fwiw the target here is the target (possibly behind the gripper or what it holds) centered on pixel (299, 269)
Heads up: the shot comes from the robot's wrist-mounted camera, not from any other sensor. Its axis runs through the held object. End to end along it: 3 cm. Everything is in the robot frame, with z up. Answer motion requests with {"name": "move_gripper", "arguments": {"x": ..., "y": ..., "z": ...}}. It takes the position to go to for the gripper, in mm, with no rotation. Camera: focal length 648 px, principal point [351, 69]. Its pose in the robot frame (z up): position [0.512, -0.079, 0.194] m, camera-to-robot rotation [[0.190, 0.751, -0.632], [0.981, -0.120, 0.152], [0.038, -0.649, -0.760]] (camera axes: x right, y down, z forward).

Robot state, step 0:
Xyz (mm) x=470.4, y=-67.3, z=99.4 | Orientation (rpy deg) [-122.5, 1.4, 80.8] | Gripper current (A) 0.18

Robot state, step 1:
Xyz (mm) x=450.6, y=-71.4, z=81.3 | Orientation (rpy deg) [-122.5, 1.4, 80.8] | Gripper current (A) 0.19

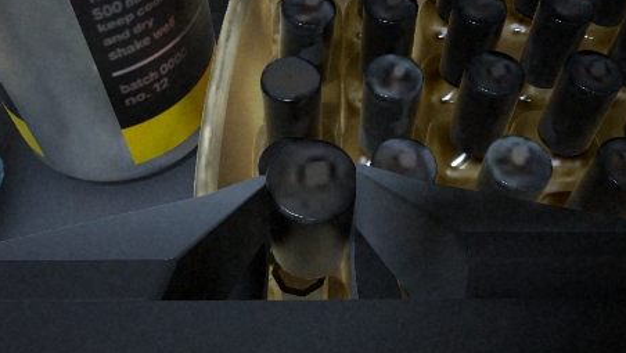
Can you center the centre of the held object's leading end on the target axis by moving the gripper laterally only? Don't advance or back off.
{"name": "move_gripper", "arguments": {"x": 453.1, "y": -74.1, "z": 81.3}}
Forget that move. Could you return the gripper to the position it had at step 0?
{"name": "move_gripper", "arguments": {"x": 470.4, "y": -67.3, "z": 99.4}}
